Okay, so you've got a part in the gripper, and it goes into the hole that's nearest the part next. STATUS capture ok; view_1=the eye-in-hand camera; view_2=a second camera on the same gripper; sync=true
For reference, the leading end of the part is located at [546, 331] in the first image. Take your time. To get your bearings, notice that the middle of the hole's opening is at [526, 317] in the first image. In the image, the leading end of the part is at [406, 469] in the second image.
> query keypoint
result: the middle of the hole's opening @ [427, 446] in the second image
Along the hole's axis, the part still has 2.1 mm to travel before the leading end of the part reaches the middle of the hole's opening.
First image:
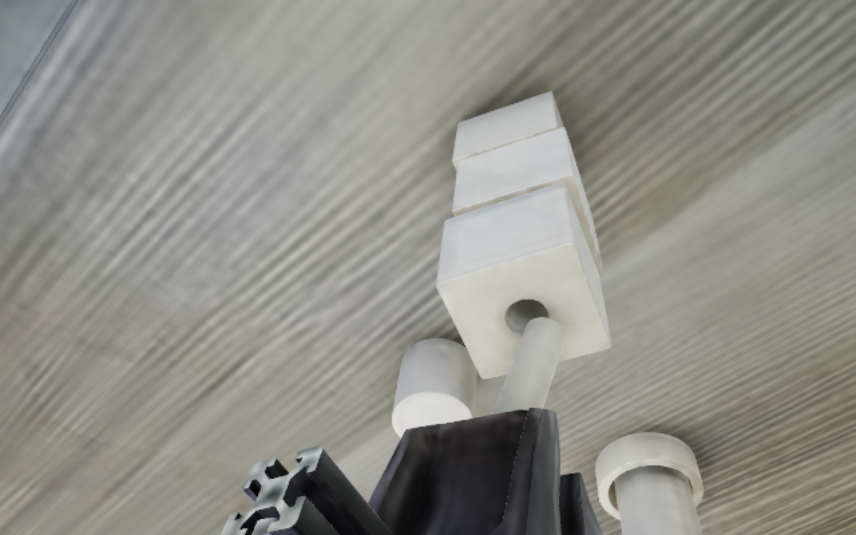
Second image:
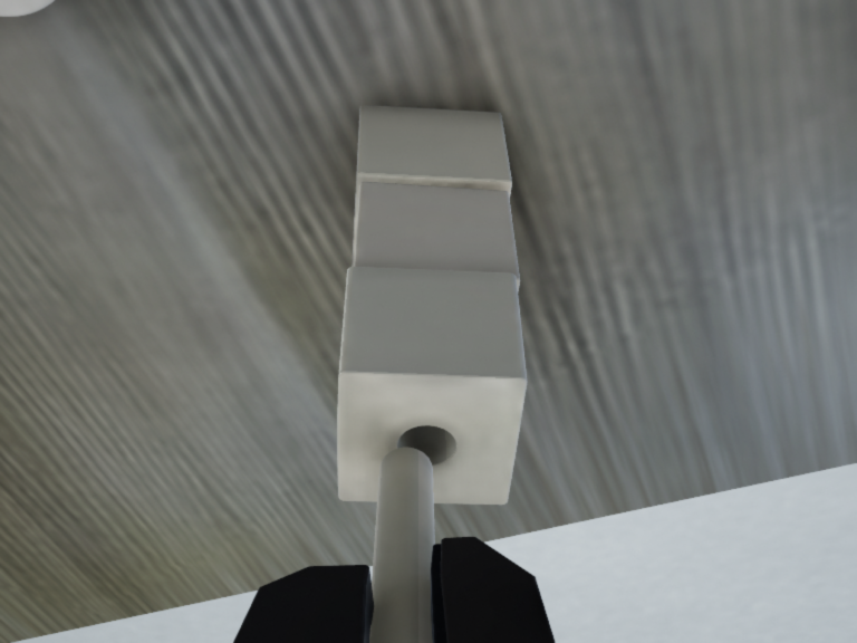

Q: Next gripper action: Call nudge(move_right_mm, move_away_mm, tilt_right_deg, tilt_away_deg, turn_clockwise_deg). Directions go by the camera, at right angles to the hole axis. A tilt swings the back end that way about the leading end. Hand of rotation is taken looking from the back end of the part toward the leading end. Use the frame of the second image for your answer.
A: nudge(3.4, -3.0, 0, 18, 0)
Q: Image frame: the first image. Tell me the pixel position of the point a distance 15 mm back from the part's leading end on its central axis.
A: [527, 383]
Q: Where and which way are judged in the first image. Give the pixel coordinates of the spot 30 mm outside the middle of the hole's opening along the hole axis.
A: [531, 420]
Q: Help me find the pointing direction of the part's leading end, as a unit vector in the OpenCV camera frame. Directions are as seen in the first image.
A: [0.36, -0.63, 0.68]
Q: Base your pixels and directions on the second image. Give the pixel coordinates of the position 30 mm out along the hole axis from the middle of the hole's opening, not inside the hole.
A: [430, 609]
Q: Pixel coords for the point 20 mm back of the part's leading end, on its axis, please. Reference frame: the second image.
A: [404, 542]
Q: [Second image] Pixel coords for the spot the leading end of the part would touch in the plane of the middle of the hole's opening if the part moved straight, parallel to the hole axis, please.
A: [406, 459]
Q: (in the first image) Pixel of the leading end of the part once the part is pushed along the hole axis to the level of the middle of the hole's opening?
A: [546, 324]
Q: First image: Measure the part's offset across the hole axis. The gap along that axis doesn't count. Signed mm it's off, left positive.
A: -4 mm
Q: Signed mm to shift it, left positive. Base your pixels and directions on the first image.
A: 4 mm
